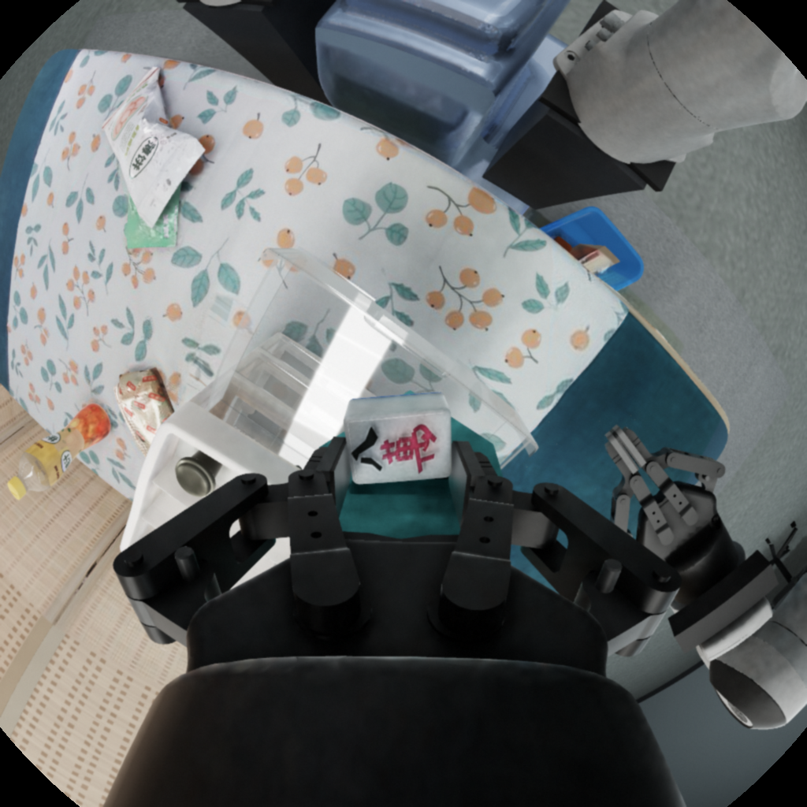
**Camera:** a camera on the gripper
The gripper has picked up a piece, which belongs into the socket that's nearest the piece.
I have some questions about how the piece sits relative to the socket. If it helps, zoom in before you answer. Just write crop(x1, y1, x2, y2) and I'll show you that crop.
crop(290, 370, 490, 570)
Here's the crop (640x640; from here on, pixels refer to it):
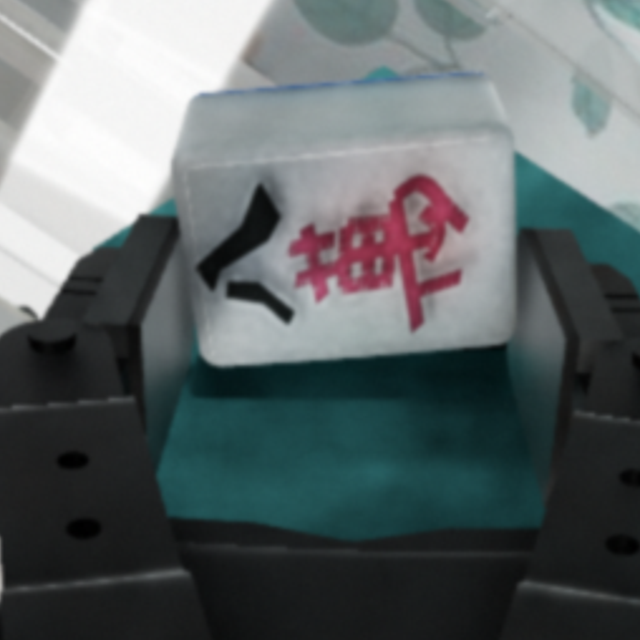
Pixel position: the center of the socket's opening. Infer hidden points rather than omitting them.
(357, 343)
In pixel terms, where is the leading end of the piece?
(357, 320)
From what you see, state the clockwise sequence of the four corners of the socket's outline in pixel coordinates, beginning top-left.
(214, 294), (512, 290), (523, 396), (185, 398)
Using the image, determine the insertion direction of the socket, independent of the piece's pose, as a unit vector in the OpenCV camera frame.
[0.05, 0.90, 0.43]
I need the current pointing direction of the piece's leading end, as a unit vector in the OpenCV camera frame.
[0.07, 0.92, 0.37]
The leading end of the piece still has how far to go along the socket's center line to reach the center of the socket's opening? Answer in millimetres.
7.8 mm
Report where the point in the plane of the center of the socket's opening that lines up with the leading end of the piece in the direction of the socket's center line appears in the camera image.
(360, 362)
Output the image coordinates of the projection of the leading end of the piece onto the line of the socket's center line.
(354, 301)
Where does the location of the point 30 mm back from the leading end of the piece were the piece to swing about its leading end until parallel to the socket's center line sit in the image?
(344, 135)
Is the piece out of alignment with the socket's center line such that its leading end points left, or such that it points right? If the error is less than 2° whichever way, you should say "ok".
ok
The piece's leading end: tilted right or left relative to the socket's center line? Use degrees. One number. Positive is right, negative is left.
1
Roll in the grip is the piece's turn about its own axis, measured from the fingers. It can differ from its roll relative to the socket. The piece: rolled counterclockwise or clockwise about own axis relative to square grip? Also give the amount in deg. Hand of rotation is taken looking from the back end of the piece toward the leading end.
counterclockwise, 2°
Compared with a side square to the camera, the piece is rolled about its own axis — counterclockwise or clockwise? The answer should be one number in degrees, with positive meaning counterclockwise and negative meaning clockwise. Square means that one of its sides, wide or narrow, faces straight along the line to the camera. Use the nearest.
-1
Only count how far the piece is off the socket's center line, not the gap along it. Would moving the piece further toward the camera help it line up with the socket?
No
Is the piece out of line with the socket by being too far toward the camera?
Yes
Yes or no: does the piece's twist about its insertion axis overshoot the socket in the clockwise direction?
No
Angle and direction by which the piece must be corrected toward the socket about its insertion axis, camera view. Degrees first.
5° clockwise
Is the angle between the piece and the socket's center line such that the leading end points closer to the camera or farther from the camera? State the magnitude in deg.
closer, 4°
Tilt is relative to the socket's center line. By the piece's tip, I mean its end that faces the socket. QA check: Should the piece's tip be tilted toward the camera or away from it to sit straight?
The tip should be tilted 4° away from the camera.
